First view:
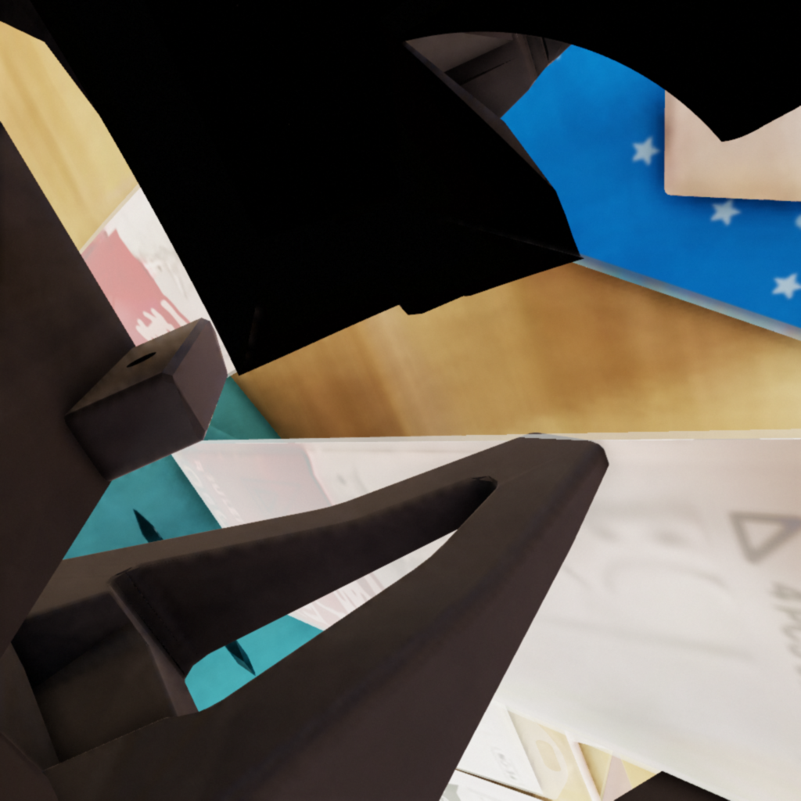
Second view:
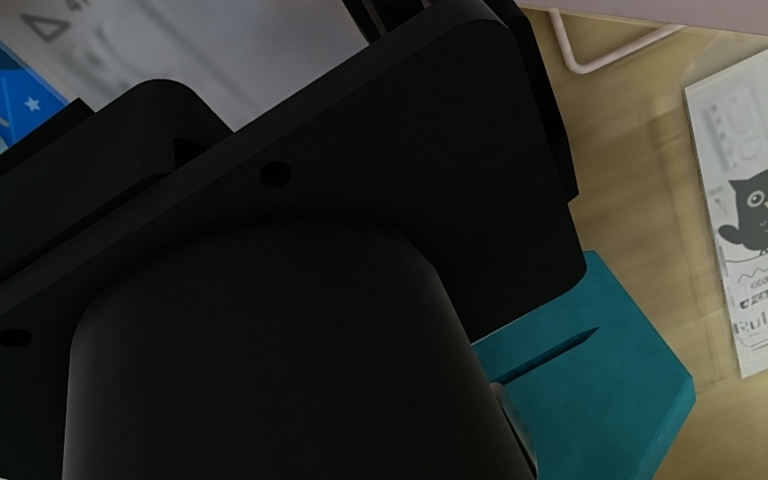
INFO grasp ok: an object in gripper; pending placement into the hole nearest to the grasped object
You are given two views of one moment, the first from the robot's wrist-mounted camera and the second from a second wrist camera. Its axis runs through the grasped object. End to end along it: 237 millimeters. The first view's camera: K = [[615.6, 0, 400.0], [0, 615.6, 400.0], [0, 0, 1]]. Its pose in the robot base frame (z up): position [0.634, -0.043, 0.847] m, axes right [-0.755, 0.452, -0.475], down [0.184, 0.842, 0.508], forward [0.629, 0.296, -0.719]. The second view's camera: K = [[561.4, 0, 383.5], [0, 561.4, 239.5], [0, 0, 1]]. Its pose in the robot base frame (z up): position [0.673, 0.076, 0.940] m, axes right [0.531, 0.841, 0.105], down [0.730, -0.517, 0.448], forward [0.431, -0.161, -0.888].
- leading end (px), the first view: (223, 530)
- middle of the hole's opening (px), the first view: (197, 597)
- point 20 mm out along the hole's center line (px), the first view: (210, 613)
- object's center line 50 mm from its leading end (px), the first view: (284, 546)
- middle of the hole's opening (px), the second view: (514, 374)
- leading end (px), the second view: (463, 350)
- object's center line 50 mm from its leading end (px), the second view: (413, 293)
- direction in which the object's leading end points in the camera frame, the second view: [0.50, 0.60, 0.63]
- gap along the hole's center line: 1.4 mm
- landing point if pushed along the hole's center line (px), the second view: (464, 351)
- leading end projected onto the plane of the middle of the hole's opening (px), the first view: (222, 529)
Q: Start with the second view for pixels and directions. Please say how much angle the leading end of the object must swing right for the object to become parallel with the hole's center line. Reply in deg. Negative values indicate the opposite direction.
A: -3.0
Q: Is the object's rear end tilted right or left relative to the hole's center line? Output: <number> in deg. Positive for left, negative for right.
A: 3.0
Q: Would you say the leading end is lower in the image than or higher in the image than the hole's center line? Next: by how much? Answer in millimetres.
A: higher, 14.9 mm
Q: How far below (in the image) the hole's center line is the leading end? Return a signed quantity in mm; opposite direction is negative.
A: -14.9
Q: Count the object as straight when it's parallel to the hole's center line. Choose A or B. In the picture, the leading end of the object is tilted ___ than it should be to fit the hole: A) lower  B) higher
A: A
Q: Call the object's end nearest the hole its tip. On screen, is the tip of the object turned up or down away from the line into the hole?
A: down
